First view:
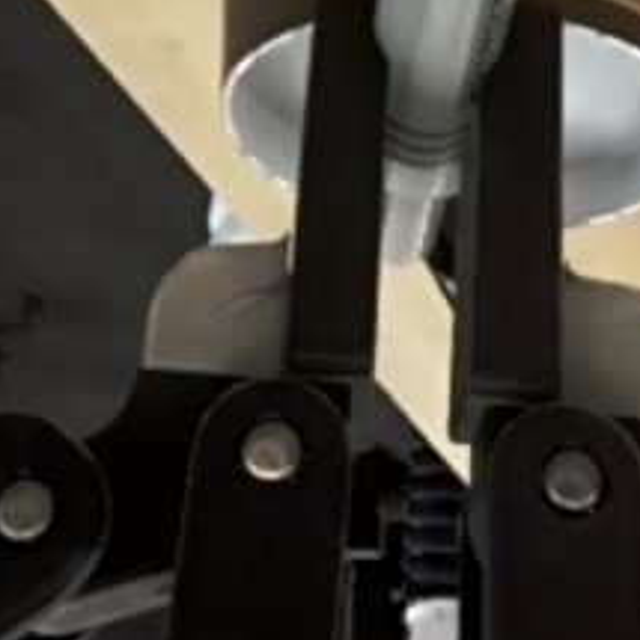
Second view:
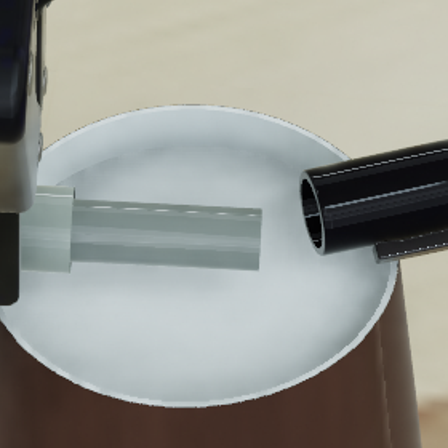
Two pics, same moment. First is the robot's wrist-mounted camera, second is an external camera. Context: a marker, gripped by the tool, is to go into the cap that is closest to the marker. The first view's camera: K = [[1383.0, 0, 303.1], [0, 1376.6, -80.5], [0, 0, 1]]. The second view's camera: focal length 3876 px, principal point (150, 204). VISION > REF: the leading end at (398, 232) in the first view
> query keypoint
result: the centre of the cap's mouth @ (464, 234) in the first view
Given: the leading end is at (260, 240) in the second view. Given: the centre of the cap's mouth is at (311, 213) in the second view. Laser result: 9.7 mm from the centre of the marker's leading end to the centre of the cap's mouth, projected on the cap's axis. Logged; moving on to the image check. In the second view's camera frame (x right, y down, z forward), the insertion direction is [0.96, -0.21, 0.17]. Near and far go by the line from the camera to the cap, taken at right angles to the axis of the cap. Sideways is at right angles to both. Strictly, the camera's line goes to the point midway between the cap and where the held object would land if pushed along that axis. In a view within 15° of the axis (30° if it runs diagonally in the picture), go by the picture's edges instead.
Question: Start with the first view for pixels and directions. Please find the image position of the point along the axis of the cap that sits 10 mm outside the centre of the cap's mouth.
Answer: (448, 202)
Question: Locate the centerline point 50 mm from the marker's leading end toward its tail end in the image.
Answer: (435, 47)
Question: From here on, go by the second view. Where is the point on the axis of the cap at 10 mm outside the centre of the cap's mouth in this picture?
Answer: (245, 228)
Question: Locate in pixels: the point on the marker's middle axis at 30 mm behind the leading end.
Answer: (49, 229)
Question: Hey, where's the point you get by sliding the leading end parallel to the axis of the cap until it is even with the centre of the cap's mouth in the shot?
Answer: (325, 226)
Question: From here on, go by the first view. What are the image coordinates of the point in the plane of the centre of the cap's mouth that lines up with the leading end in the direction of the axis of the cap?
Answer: (416, 263)
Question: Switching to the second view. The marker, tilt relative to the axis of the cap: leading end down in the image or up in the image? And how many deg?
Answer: down, 15 degrees
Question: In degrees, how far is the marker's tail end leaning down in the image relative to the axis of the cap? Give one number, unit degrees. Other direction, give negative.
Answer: -15
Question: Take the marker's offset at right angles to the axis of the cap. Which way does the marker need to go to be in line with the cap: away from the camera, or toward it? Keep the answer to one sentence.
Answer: It needs to go away from the camera.
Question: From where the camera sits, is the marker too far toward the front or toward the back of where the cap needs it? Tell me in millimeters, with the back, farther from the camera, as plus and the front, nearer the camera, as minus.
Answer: -7.1 mm
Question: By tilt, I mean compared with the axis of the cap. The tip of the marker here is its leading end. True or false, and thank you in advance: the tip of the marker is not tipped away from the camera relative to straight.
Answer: True
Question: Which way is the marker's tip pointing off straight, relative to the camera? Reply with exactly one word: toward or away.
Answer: toward
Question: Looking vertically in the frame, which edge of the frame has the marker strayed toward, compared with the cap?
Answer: The bottom edge
